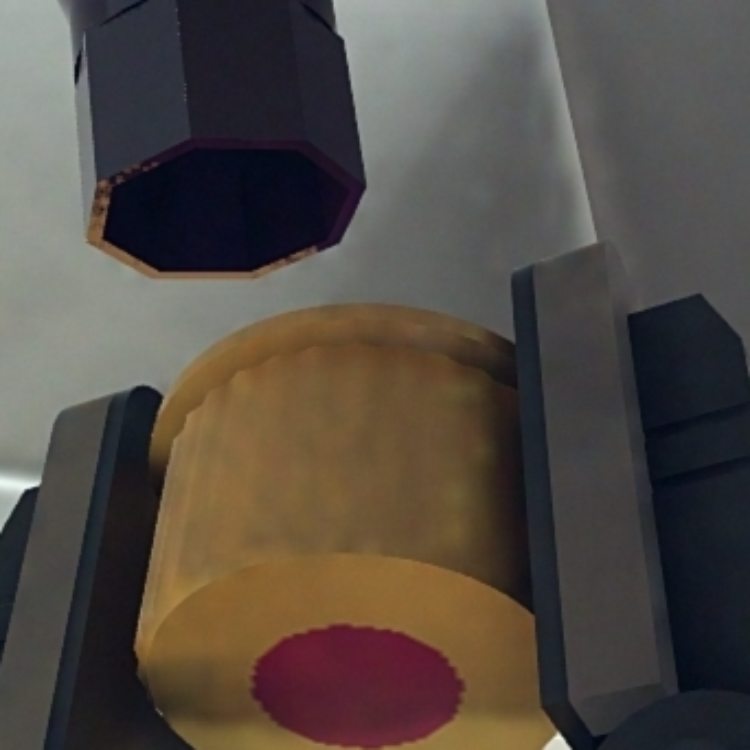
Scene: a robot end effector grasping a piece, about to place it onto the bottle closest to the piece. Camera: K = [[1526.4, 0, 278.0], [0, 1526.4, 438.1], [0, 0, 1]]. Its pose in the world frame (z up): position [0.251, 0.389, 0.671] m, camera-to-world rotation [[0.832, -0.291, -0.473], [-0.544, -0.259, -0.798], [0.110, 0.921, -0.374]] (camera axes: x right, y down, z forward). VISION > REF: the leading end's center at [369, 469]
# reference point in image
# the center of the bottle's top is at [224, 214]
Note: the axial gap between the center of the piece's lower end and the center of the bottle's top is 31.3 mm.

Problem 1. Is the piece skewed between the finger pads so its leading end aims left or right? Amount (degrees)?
1° left

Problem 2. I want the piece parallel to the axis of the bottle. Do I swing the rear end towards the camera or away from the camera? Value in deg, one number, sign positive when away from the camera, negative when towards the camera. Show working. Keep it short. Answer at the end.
If it were straight, the piece would be seen about 70° from end-on
It's seen about 47° from end-on
Its rear end leans 70 - 47 = 23° towards the camera, so its leading end points away from the camera
=> 23

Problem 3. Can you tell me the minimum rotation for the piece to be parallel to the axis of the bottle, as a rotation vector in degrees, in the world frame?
[24, -3, 0]

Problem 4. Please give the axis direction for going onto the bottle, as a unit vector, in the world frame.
[0.00, 0.00, -1.00]

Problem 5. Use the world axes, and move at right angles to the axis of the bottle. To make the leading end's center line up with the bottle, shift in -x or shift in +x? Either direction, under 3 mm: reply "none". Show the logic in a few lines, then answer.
Move right ≈ -9.2 mm, along [0.87, -0.49, 0.00]
Move away from the camera ≈ 13.3 mm, along [-0.49, -0.87, 0.00]
x: -9.2 × 0.87 + 13.3 × -0.49 = -14.5 mm
=> -x

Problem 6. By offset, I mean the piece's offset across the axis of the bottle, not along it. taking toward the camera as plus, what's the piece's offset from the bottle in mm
+13.3 mm

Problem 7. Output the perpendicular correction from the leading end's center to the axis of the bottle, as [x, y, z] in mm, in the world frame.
[-14.6, -7.0, 0.0]

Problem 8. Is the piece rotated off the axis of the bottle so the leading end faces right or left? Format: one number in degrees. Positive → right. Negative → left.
9

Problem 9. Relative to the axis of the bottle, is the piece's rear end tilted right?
no

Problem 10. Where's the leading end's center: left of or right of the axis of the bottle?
right

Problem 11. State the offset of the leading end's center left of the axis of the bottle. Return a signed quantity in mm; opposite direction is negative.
-9.2
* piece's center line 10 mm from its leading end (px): [363, 573]
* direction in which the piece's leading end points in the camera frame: [0.08, -0.72, 0.69]
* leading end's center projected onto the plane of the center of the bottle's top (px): [319, 119]
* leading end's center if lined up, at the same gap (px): [260, 539]
